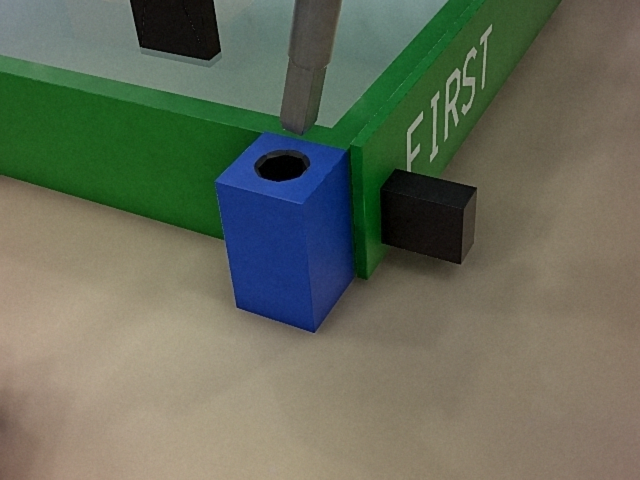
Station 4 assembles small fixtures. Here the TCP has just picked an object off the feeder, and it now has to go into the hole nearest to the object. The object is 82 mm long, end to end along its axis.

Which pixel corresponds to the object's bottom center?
(296,129)

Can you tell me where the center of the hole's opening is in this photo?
(282,165)

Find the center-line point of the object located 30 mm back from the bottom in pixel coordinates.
(313,28)

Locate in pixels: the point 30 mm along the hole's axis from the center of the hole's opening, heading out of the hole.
(271,69)

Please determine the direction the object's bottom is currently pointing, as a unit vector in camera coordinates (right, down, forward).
[-0.16, 0.80, 0.58]

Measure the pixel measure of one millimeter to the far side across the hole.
2.0

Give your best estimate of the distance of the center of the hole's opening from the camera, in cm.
24.8 cm

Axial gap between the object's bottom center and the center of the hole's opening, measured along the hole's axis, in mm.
9.4 mm

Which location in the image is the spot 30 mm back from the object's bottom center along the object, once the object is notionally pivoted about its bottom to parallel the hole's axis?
(287,29)

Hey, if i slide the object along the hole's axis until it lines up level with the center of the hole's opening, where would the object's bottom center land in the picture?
(299,157)

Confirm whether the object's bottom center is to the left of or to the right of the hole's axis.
Right

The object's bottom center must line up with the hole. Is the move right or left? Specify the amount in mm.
Left, 5.1 mm

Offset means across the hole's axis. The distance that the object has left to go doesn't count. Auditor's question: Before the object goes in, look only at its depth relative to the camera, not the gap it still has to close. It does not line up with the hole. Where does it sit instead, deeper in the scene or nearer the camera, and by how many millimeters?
Deeper in the scene, 3.1 mm

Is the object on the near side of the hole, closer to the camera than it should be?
No

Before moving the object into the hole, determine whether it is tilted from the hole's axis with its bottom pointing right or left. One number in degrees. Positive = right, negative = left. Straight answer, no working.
-13.4

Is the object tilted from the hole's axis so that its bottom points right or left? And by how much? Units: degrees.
Left, 13.4°
